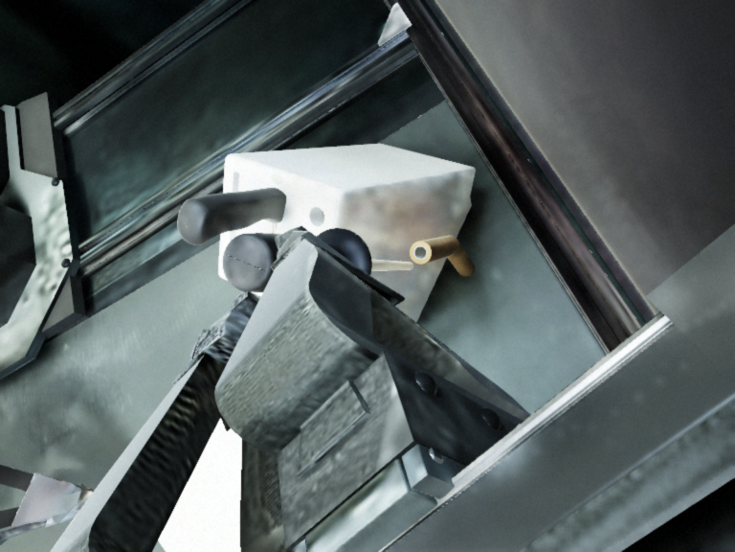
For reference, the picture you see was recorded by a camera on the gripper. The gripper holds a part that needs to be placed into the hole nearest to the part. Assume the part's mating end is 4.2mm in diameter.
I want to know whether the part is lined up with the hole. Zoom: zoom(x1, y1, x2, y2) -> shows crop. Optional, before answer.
zoom(350, 220, 450, 320)
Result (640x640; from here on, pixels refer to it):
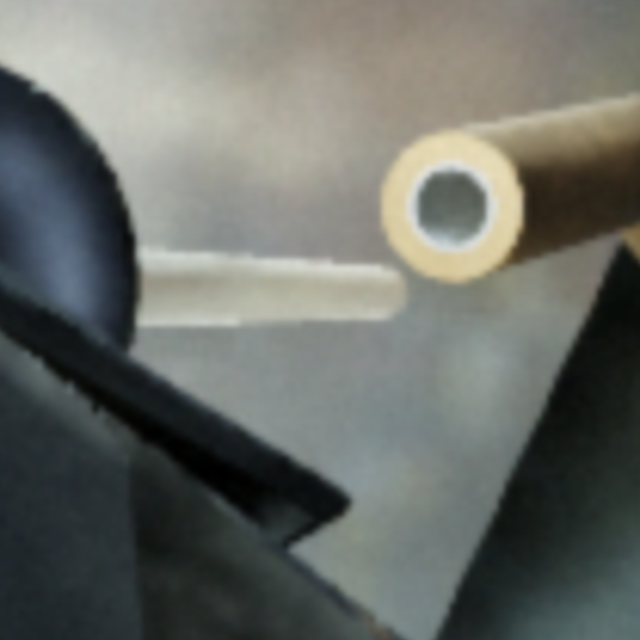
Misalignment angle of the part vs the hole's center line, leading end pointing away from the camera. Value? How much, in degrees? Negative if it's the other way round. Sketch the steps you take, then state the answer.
Leading end at (387, 292)
50 mm back along its center line: (130, 287)
If it were straight, that would be at (119, 377)
The difference has a component of 33.9 px nearer to the camera
At about 15.51 px/mm, that's 33.9 / 15.51 = 2.2 mm
Its rear end leans asin(2.2 / 50) = 3° that way, so its leading end points further from the camera
Answer: 3
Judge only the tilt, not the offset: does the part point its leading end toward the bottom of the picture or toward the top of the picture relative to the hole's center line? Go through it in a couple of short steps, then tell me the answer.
Leading end at (387, 292)
50 mm back along its center line: (130, 287)
If it were straight, that would be at (119, 377)
The difference has a component of 83.3 px toward the top of the picture
At about 16.93 px/mm, that's 83.3 / 16.93 = 4.9 mm
Its rear end leans asin(4.9 / 50) = 6° that way, so its leading end points toward the bottom of the picture
Answer: Down
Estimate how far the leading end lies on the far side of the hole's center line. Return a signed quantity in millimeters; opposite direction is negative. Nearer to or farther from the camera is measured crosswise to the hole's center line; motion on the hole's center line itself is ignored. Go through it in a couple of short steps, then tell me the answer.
Leading end at (387, 292), hole at (451, 207)
Gap along the axis ≈ 2.6 mm
Pushed straight in, it lands at (398, 289)
Its miss has a component of 73.7 px further from the camera
Scale that way ≈ 13.12 px/mm
Offset = 73.7 / 13.12 = 5.6 mm
Answer: 5.6
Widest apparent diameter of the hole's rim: 78 px
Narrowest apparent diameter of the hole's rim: 73 px
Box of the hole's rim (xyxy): [414, 168, 489, 246]
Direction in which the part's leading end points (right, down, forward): [0.38, -0.01, 0.93]
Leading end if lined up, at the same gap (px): (440, 209)
